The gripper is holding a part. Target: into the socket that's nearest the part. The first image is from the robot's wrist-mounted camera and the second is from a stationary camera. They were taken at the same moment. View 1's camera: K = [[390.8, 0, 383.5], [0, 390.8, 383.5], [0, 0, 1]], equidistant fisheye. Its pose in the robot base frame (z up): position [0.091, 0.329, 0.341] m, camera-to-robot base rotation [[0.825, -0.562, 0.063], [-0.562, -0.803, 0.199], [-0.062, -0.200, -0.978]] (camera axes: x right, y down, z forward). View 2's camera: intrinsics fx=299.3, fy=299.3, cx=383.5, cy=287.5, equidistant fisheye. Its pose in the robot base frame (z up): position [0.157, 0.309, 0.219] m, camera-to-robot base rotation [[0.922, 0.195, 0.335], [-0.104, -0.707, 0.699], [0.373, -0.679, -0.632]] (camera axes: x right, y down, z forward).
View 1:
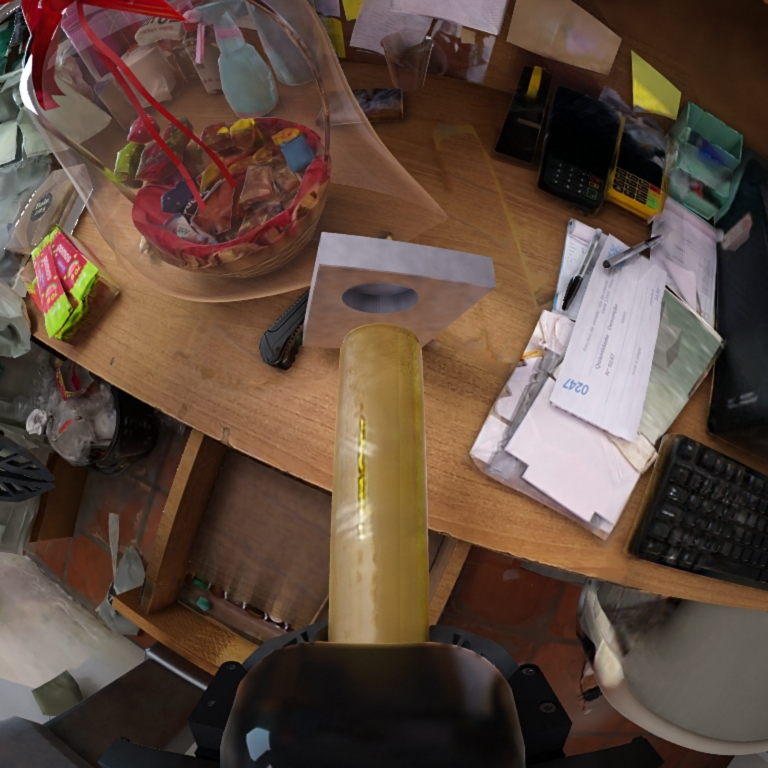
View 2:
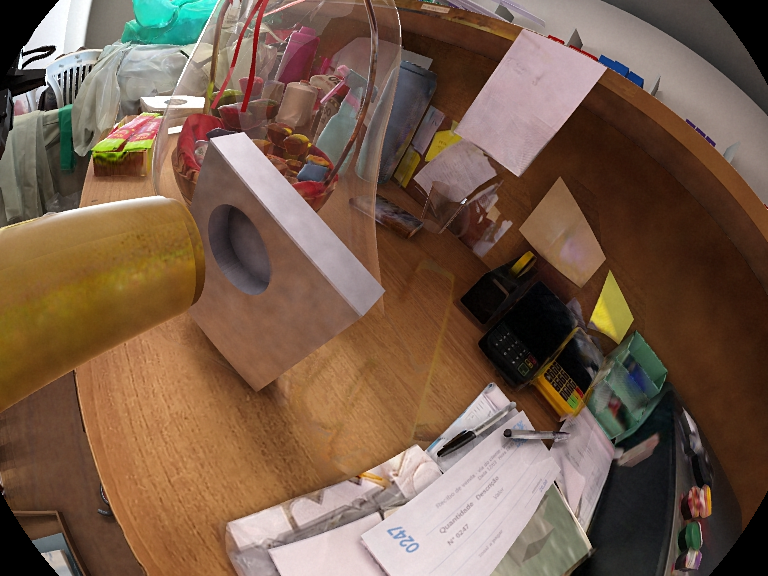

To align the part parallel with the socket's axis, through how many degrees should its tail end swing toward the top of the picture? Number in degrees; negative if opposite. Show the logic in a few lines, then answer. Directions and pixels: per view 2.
Leading end at (173, 254)
30 mm back along its center line: (101, 276)
If it were straight, that would be at (104, 294)
The difference has a component of 15.7 px toward the top of the picture
At about 3.11 px/mm, that's 15.7 / 3.11 = 5.0 mm
Its tail end leans asin(5.0 / 30) = 10° that way, so its leading end points toward the bottom of the picture
Answer: -10
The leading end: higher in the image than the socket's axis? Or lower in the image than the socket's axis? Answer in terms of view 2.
higher
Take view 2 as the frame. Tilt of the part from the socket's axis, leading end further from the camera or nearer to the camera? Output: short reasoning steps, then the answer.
If it were straight, the part would be seen about 70° from end-on
It's seen about 59° from end-on
Its tail end leans 70 - 59 = 11° nearer to the camera, so its leading end points further from the camera
Answer: further
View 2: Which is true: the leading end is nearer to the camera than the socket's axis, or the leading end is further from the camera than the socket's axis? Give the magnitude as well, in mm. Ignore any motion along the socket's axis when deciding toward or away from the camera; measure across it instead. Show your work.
View 2: leading end at (173, 254), socket at (236, 251)
View 1: leading end at (381, 344), socket at (380, 299)
Let g be the gap along the axis, d the offset away from view 2's camera, and s the offset downward in view 2
s ≈ -11.7 mm
In view 2 it looks 21.9 mm out along the axis: 0.85 g + 0.52 d + 0.02 s = 21.9
In view 1 it looks 0.4 mm across the axis (right is positive): -0.63 d + 0.78 s = 0.4
Solving: g = 35.3 mm, d = -15.1 mm
Answer: 15.1 mm nearer
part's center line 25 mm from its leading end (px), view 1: (380, 387)
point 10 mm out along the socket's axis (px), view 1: (380, 314)
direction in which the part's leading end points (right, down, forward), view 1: [0.01, -0.90, 0.44]
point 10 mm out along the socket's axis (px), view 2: (220, 260)
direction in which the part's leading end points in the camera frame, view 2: [0.32, -0.29, 0.90]
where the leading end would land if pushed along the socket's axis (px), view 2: (241, 220)
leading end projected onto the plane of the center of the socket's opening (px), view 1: (381, 285)
